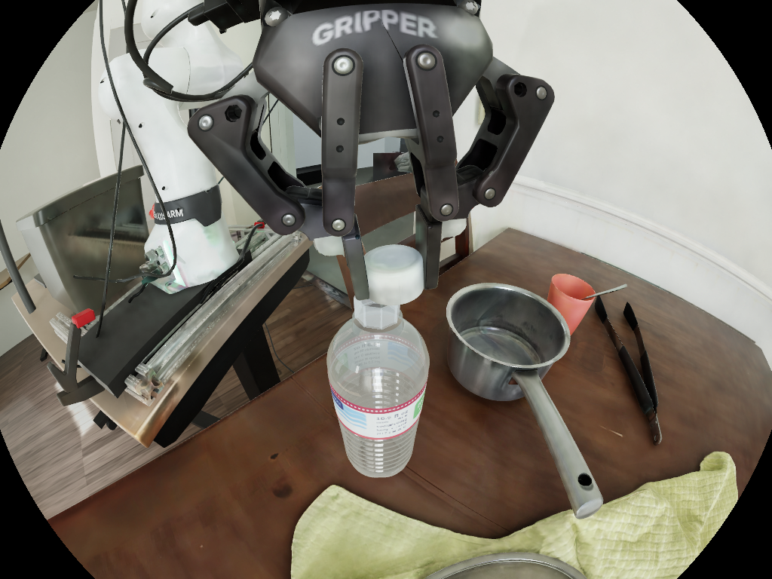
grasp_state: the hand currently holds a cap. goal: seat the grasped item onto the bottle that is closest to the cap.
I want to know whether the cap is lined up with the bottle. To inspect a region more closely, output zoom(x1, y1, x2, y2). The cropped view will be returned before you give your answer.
zoom(300, 230, 440, 370)
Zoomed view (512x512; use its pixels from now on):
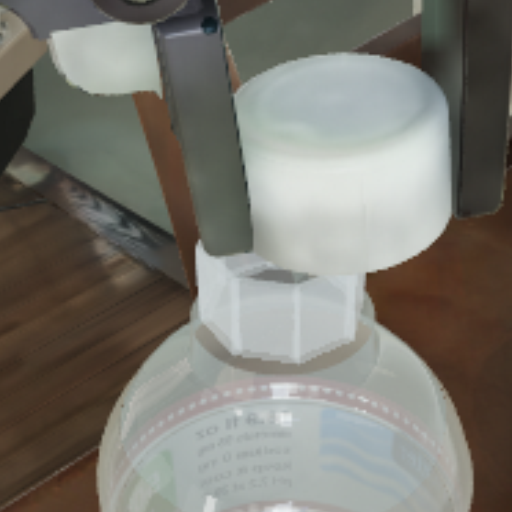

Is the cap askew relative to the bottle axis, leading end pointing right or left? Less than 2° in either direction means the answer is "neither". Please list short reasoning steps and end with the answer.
Leading end at [342, 207]
10 mm back along its center line: [337, 146]
If it were straight, that would be at [344, 143]
The difference has a component of 7.1 px left
At about 7.57 px/mm, that's 7.1 / 7.57 = 0.9 mm
Its top leans asin(0.9 / 10) = 5° that way, so its leading end points right
Final answer: Right

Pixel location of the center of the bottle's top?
[283, 239]

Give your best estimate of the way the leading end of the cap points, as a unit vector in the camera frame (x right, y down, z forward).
[0.08, 0.80, 0.59]

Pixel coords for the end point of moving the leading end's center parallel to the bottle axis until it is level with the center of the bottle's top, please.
[341, 245]

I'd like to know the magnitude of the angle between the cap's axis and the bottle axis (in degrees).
6°
